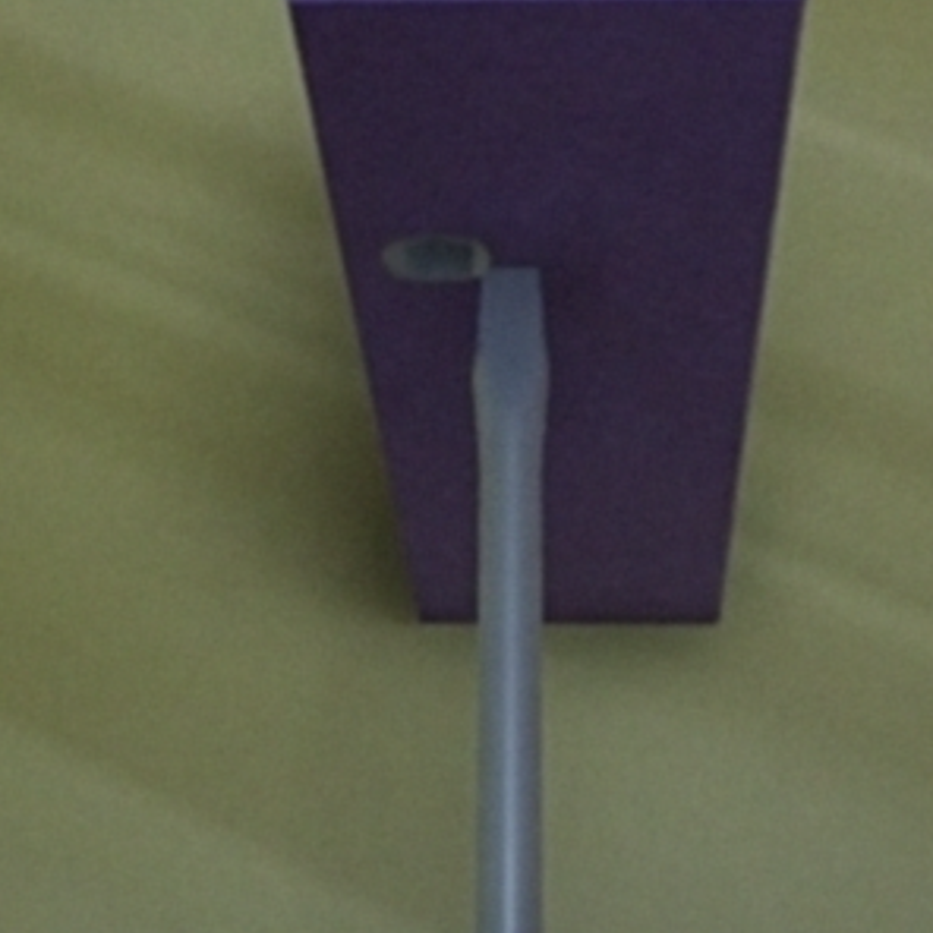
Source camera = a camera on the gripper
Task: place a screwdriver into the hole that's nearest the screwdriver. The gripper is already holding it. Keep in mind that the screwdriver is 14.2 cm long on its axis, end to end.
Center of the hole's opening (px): (436, 259)
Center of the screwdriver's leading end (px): (511, 271)
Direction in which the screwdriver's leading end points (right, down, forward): [0.00, -0.80, 0.60]
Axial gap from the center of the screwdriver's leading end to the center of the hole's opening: 2.3 mm
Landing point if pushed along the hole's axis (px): (511, 238)
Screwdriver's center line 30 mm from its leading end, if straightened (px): (503, 751)
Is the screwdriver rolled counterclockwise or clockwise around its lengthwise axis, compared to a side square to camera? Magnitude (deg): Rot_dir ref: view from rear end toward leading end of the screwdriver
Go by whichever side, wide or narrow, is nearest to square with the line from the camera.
Counterclockwise, 3 degrees
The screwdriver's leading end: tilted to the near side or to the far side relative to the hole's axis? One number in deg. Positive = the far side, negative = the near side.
6
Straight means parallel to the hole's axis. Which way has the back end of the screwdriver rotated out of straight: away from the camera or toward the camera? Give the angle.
Toward the camera, 6°
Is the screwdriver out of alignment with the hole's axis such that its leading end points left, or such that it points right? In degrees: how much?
0 degrees
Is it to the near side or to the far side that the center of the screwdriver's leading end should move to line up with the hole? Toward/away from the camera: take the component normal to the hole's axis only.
Far side
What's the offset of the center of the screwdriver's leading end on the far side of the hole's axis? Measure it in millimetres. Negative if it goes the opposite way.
-2.7
